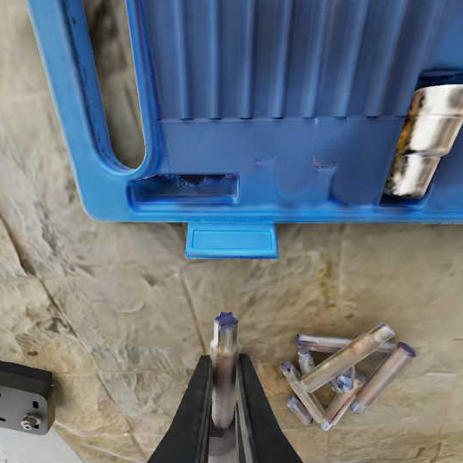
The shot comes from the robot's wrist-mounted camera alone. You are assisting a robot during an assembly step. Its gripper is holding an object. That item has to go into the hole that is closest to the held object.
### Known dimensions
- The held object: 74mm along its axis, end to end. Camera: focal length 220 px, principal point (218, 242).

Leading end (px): (222, 417)
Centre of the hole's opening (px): (216, 422)
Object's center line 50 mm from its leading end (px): (224, 360)
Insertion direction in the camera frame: [0.01, 0.91, 0.42]
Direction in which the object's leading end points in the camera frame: [-0.01, 0.86, 0.51]
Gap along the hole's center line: 1 mm
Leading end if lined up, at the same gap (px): (216, 421)
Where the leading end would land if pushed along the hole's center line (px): (222, 418)
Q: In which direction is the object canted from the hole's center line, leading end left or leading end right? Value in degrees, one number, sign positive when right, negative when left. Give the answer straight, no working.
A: -1
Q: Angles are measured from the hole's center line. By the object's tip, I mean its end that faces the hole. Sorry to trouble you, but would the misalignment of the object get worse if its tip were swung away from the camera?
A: Yes
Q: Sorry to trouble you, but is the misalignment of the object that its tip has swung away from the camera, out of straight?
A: Yes
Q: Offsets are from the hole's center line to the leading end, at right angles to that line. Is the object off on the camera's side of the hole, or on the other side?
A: the other side
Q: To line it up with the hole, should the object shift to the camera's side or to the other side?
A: the camera's side
